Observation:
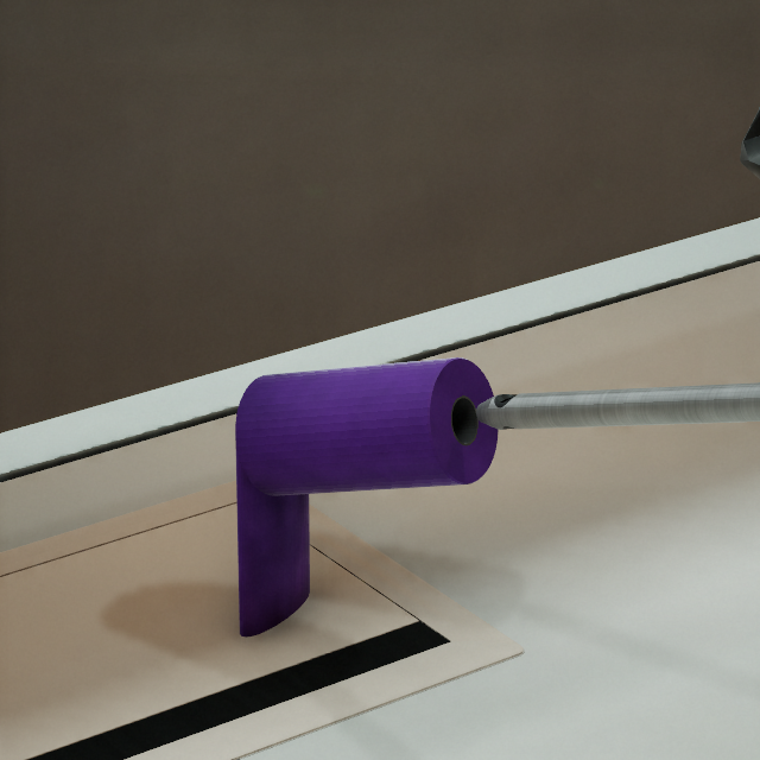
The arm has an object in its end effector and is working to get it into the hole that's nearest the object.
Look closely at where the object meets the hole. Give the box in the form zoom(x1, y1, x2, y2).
zoom(390, 330, 580, 520)
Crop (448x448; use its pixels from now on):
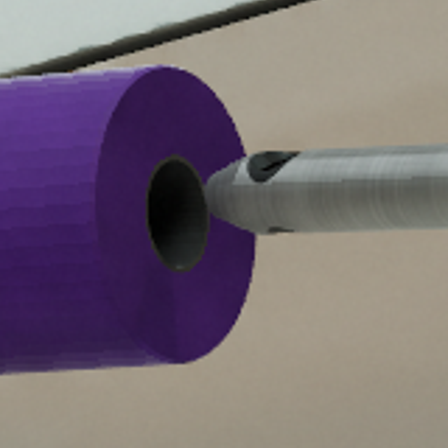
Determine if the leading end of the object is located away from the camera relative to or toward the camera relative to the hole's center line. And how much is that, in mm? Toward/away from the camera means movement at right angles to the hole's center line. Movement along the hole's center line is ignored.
Toward, 4 mm
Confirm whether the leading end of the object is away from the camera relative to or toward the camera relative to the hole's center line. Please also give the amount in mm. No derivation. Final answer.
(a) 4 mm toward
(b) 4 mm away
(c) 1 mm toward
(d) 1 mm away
a
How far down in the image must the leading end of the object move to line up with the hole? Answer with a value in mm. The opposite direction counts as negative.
2
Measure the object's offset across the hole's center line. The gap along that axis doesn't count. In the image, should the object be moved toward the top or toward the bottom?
Bottom
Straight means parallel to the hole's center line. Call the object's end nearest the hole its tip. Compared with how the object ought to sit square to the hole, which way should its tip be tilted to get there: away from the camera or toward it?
Toward it
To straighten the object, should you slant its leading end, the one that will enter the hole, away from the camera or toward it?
toward
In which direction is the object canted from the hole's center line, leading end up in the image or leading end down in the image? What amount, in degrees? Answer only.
Up, 1.5 degrees
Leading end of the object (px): (219, 194)
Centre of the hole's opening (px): (177, 213)
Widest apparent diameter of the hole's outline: 108 px
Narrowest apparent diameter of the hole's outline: 59 px
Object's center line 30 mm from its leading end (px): (436, 186)
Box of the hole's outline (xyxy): [147, 160, 206, 267]
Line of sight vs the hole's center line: 57.0 degrees
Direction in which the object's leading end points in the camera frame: [-0.65, 0.03, 0.76]
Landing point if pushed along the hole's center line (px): (153, 200)
